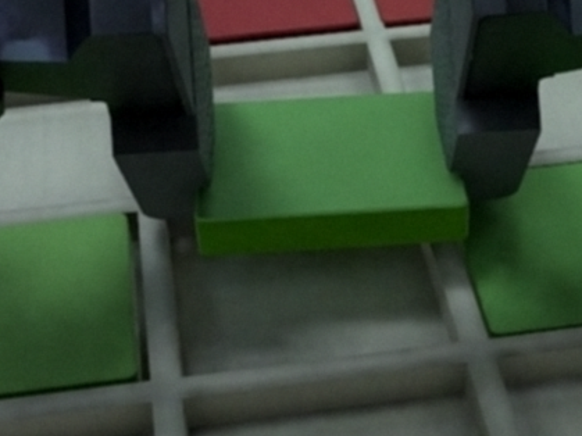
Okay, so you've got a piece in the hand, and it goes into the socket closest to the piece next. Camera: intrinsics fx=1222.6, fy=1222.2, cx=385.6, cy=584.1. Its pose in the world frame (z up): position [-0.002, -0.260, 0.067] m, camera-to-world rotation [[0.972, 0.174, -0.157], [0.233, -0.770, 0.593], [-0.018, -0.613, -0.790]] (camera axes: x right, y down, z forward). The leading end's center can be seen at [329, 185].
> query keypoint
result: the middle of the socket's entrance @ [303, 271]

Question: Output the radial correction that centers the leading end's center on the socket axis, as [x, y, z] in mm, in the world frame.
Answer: [-0.2, -9.8, 0.0]

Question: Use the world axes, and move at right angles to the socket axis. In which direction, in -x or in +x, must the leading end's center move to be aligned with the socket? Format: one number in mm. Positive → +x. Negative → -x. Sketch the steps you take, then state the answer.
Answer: Move right ≈ -3.3 mm, along [0.95, 0.31, 0.00]
Move away from the camera ≈ -9.3 mm, along [-0.31, 0.95, 0.00]
x: -3.3 × 0.95 + -9.3 × -0.31 = -0.3 mm
Answer: -0.3

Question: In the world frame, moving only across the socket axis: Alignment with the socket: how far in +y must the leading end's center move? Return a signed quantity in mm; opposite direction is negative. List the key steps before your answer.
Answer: Move right ≈ -3.3 mm, along [0.95, 0.31, 0.00]
Move away from the camera ≈ -9.3 mm, along [-0.31, 0.95, 0.00]
y: -3.3 × 0.31 + -9.3 × 0.95 = -9.9 mm
Answer: -9.9

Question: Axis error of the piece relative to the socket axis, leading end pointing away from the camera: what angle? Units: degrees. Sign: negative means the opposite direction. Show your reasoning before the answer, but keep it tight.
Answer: If it were straight, the piece would be seen about 56° from end-on
It's seen about 63° from end-on
Its top leans 63 - 56 = 7° away from the camera, so its leading end points toward the camera
Answer: -7

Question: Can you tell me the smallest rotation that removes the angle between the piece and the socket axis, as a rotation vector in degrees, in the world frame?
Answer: [7, 2, 0]

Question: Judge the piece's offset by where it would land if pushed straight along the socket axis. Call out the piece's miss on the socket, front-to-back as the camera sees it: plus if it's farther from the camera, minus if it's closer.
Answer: +9.3 mm

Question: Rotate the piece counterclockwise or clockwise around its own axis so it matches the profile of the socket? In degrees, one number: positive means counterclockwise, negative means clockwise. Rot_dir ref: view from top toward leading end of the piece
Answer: 5

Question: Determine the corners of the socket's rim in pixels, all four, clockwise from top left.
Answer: [162, 208], [411, 179], [461, 342], [178, 378]

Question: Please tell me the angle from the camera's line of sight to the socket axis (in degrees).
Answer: 52

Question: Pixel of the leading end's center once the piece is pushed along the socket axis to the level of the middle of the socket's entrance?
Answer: [331, 214]

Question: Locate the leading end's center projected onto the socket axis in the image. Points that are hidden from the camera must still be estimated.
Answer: [301, 242]
